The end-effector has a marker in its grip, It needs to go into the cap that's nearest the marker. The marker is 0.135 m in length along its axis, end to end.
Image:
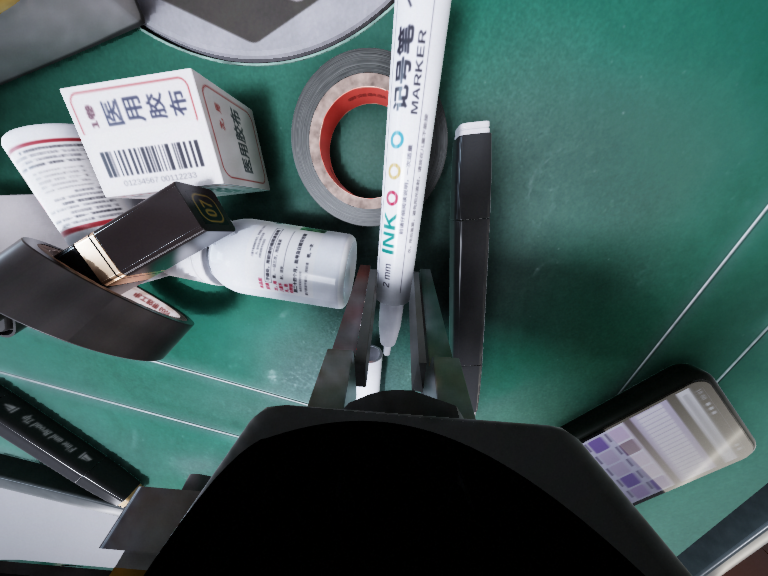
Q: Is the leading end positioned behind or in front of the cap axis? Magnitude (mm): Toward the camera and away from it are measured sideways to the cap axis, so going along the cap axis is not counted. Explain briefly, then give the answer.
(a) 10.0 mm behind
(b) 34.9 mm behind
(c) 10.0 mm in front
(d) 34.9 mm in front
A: Leading end at (386, 355), cap at (369, 353)
Gap along the axis ≈ 8.4 mm
Pushed straight in, it lands at (385, 367)
Its miss has a component of 13.9 px toward the viewer
Scale that way ≈ 1.39 px/mm
Offset = 13.9 / 1.39 = 10.0 mm
Answer: c
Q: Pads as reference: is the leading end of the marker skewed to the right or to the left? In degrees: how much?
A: 1° left
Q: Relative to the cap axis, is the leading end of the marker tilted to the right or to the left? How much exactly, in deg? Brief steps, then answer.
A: Leading end at (386, 355)
50 mm back along its center line: (396, 258)
If it were straight, that would be at (394, 258)
The difference has a component of 2.3 px to the right
At about 2.53 px/mm, that's 2.3 / 2.53 = 0.9 mm
Its back end leans asin(0.9 / 50) = 1° that way, so its leading end points to the left
Answer: 1° left
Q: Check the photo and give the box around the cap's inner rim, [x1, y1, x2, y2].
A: [358, 346, 379, 360]
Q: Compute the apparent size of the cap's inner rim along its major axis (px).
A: 21
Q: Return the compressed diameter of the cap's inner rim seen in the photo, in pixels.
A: 14
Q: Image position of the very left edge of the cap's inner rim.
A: (358, 352)
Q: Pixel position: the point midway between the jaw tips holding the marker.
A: (393, 283)
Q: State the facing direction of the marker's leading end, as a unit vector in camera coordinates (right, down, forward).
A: [-0.07, 0.89, 0.45]
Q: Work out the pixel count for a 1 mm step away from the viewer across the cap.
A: 1.3
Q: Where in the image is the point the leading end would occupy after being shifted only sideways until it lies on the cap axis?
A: (369, 340)
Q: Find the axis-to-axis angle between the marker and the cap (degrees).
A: 1
